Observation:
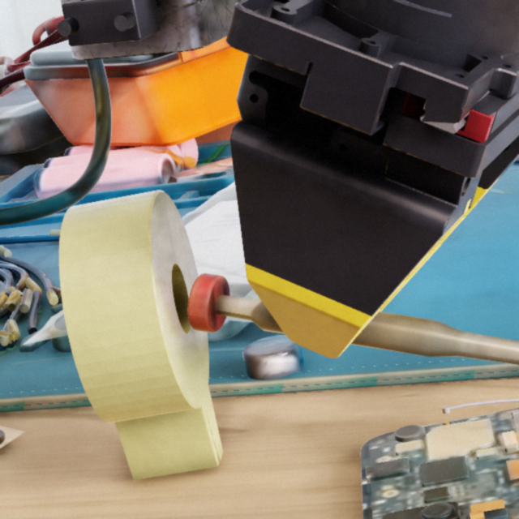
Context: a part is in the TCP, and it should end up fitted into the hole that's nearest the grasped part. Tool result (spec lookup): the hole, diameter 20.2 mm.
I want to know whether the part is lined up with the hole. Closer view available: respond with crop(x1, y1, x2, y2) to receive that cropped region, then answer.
crop(150, 230, 300, 380)
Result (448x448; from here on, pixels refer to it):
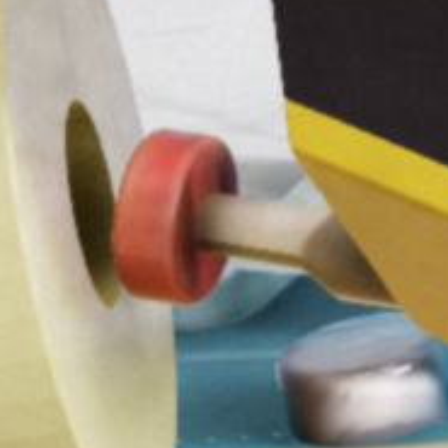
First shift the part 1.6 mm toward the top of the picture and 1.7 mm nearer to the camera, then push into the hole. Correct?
Not yet. That move goes the wrong way. Swing the part's rear end 18 degrees toward the top of the picture and 12 degrees further from the camera, pivoting on its leading end. Move the part 1.6 mm toward the top of the picture and 1.7 mm further from the camera. Then slide it straight in.
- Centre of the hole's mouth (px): (93, 204)
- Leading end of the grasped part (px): (144, 212)
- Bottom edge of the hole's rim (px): (112, 308)
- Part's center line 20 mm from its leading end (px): (339, 243)
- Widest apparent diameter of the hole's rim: 212 px
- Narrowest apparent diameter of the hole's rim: 43 px
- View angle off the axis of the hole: 78 degrees
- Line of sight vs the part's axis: 67 degrees
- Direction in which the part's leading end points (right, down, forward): [-0.92, -0.14, 0.36]
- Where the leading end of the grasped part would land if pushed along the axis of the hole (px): (93, 221)
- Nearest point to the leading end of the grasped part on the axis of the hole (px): (145, 194)
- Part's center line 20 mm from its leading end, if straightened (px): (349, 175)
